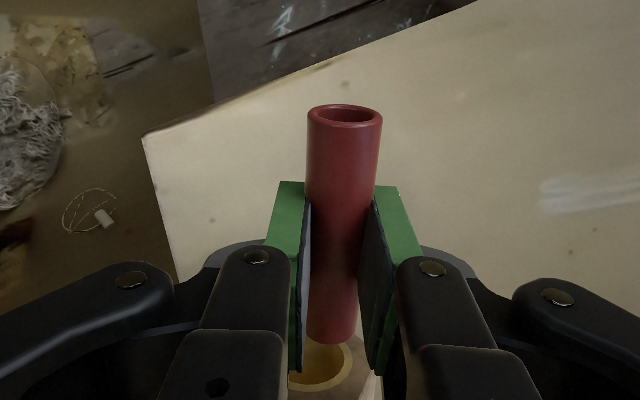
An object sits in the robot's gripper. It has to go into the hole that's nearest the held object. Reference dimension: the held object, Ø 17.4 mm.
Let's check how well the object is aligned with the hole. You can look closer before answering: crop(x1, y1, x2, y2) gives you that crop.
crop(180, 60, 520, 400)
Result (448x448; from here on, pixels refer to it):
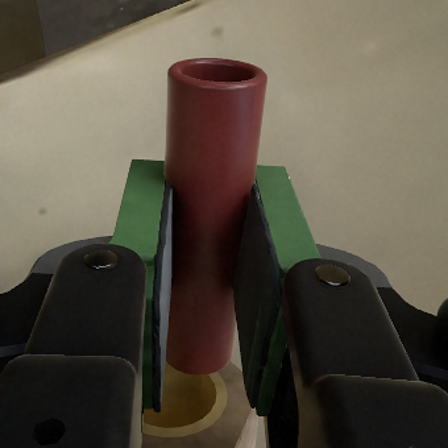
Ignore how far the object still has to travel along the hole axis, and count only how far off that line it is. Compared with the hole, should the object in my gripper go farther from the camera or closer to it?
It should go closer to the camera.
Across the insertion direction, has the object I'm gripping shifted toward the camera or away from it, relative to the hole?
It has shifted away from the camera.
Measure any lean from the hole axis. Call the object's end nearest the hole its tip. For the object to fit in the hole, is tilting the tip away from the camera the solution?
No
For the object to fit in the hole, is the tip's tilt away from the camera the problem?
Yes
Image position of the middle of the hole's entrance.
(168, 390)
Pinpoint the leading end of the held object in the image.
(195, 347)
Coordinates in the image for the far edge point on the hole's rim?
(171, 358)
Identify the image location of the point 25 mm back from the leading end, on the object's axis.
(202, 260)
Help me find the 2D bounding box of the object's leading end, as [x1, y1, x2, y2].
[158, 321, 233, 377]
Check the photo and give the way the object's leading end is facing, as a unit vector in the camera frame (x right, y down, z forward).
[-0.05, 0.88, 0.47]
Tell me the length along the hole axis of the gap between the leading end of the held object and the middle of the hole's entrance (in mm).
5.7
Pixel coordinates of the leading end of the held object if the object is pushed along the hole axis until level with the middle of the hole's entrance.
(194, 367)
